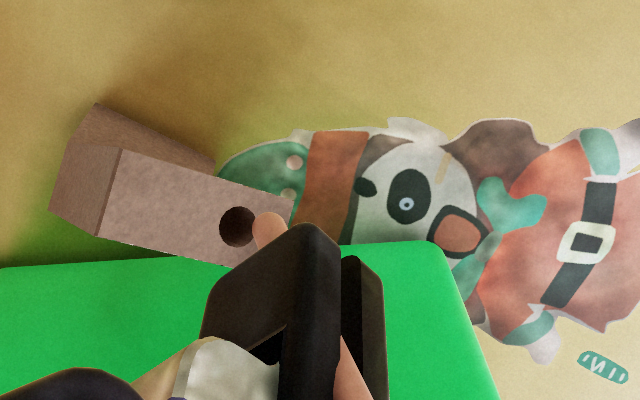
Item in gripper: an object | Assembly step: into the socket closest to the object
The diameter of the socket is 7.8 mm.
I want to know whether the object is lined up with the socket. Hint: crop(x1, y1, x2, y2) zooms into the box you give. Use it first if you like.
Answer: crop(210, 150, 340, 280)
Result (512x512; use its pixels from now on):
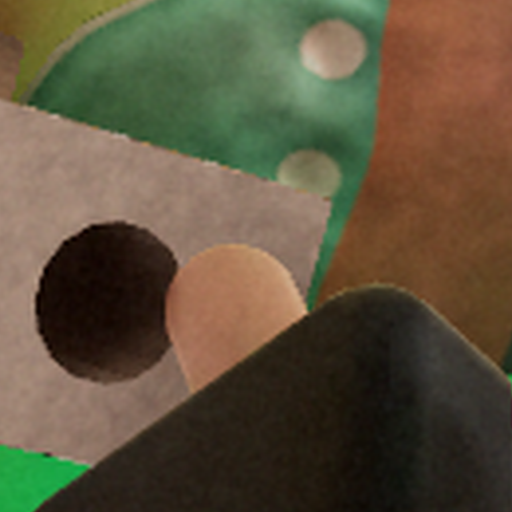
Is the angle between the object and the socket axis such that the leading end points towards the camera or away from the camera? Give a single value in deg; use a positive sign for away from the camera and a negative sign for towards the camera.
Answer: 10
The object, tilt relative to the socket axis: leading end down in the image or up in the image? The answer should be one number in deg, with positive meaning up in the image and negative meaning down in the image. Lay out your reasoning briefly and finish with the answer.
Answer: Leading end at [223, 291]
10 mm back along its center line: [266, 388]
If it were straight, that would be at [330, 319]
The difference has a component of 83.3 px down in the image
At about 23.97 px/mm, that's 83.3 / 23.97 = 3.5 mm
Its rear end leans asin(3.5 / 10) = 20° that way, so its leading end points up in the image
Answer: 20
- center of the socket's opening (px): [111, 303]
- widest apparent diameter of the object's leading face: 130 px
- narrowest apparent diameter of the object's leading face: 114 px
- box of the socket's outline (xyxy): [34, 220, 185, 385]
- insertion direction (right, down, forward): [-0.51, -0.09, 0.85]
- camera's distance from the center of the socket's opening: 13.4 cm
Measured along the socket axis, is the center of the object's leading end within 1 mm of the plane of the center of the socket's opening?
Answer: no
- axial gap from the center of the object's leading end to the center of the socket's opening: 10.9 mm
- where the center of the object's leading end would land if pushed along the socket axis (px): [122, 264]
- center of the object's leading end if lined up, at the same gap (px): [211, 332]
